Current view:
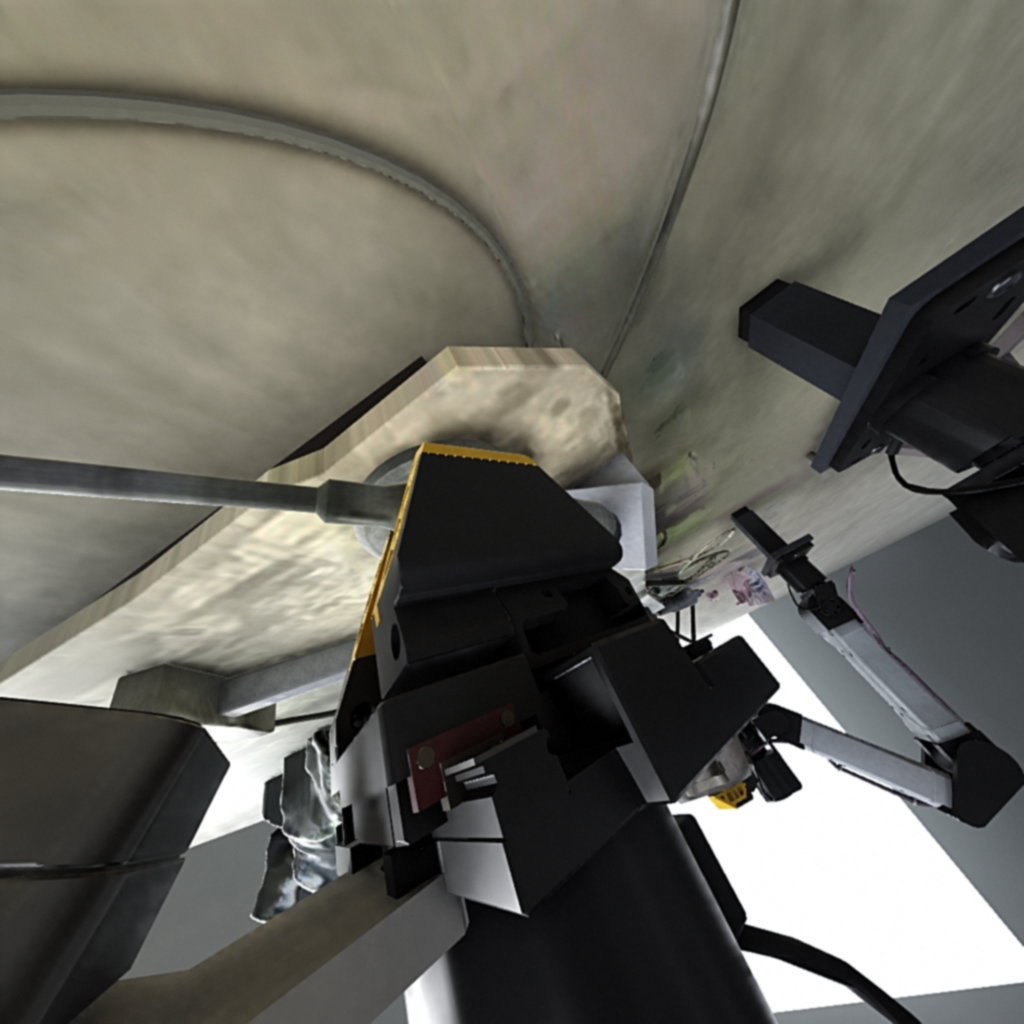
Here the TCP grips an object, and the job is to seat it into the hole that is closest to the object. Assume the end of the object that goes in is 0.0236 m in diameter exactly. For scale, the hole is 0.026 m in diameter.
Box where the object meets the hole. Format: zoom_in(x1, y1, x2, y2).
zoom_in(540, 480, 660, 600)
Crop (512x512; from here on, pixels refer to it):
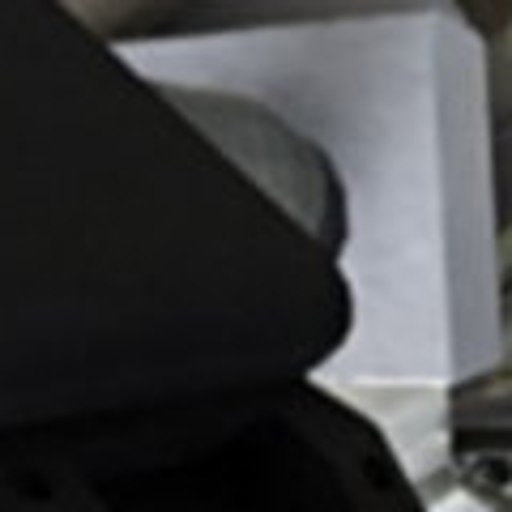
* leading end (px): (265, 194)
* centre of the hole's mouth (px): (244, 217)
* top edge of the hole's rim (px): (247, 114)
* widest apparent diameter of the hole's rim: 207 px
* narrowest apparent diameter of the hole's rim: 197 px
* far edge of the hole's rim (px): (147, 212)
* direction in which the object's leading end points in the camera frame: [0.84, 0.08, 0.53]
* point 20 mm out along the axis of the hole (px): (187, 215)
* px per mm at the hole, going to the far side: 7.6
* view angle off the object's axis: 41.7°
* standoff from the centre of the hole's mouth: 6.9 mm
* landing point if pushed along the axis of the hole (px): (283, 195)
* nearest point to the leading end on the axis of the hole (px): (225, 216)

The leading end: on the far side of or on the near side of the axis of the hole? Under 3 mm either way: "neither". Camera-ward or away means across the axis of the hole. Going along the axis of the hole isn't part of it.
near side

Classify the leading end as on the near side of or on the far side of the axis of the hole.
near side

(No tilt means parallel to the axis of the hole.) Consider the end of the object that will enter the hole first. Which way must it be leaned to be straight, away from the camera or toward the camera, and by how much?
Away from the camera, 23.9°

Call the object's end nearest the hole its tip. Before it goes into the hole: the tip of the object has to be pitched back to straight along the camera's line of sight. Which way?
Away from the lens

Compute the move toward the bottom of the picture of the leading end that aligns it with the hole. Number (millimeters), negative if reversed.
3.0
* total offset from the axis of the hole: 5.8 mm
